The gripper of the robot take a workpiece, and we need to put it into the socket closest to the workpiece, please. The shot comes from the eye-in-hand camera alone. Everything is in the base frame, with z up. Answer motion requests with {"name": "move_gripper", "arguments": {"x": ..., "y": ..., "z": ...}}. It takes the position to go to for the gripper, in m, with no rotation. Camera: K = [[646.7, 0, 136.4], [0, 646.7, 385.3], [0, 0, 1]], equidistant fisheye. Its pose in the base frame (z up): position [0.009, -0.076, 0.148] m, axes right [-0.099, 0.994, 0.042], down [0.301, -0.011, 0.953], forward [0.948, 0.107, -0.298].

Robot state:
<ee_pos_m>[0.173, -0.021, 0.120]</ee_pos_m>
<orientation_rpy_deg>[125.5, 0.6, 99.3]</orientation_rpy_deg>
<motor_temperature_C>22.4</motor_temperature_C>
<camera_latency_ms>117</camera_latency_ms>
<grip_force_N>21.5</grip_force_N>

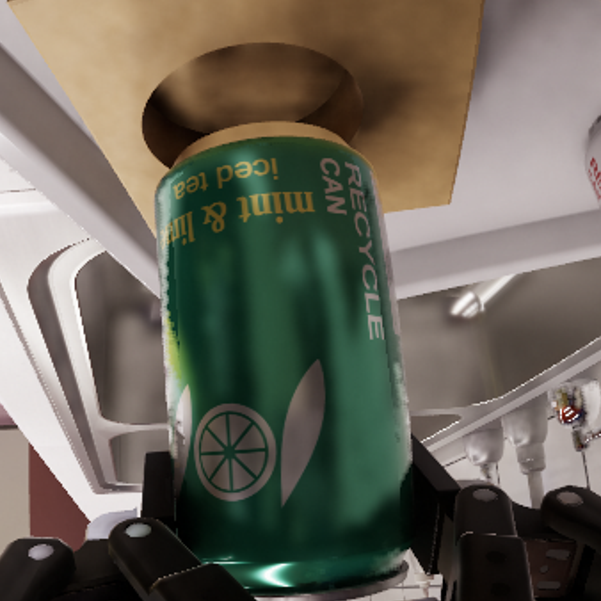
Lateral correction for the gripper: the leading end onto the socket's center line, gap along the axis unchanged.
{"name": "move_gripper", "arguments": {"x": 0.170, "y": -0.022, "z": 0.120}}
